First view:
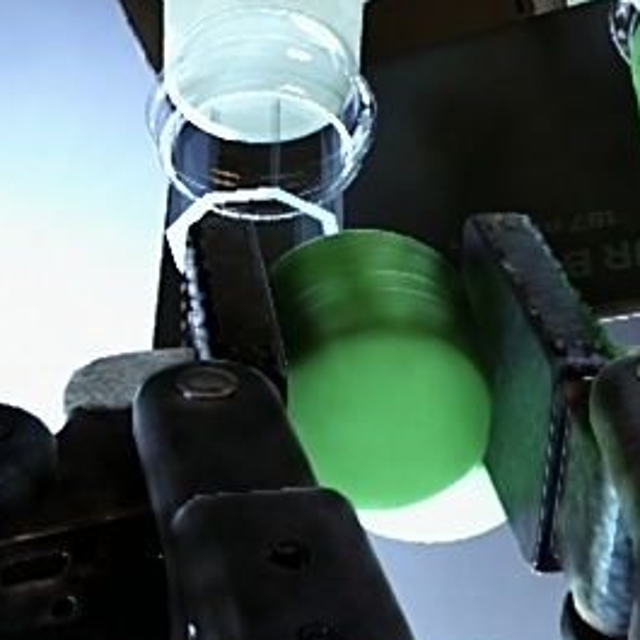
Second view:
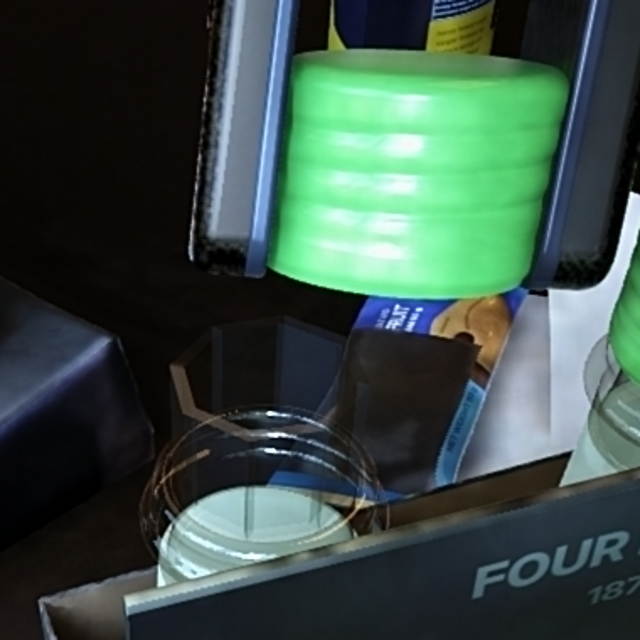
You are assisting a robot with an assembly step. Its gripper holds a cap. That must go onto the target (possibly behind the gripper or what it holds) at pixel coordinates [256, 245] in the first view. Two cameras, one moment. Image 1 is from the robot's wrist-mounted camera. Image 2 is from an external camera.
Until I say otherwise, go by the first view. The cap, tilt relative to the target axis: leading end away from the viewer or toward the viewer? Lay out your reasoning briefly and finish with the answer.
If it were straight, the cap would be seen about 54° from end-on
It's seen about 34° from end-on
Its back end leans 54 - 34 = 20° toward the viewer, so its leading end points away from the viewer
Answer: away
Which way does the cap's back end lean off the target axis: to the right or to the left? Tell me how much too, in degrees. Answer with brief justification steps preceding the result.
Leading end at (353, 325)
10 mm back along its center line: (367, 378)
If it were straight, that would be at (355, 402)
The difference has a component of 10.9 px to the right
At about 9.64 px/mm, that's 10.9 / 9.64 = 1.1 mm
Its back end leans asin(1.1 / 10) = 6° that way, so its leading end points to the left
Answer: 6° right
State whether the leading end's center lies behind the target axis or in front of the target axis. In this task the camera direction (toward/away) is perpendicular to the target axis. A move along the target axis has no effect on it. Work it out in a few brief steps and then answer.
The first view: leading end at (353, 325), target at (256, 245)
The second view: leading end at (388, 263), target at (268, 375)
Let g be the gap along the axis, d the offset away from the first view's camera, and s the offset to the right in the first view
s ≈ 10.8 mm
In the first view it looks 8.5 mm out along the axis: 0.77 g + 0.63 d - 0.02 s = 8.5
In the second view it looks 10.6 mm out along the axis: 0.77 g - 0.63 d + 0.06 s = 10.6
Solving: g = 12.1 mm, d = -1.0 mm
Answer: in front
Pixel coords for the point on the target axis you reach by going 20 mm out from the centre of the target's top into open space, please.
(253, 390)
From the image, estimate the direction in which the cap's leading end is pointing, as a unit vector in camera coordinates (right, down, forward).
[-0.05, -0.52, 0.85]
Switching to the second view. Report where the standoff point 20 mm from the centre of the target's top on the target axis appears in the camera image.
(276, 202)
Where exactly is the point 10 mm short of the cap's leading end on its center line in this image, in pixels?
(407, 153)
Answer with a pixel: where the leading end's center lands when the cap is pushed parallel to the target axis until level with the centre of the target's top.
(375, 363)
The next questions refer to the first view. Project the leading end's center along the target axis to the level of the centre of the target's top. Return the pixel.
(351, 240)
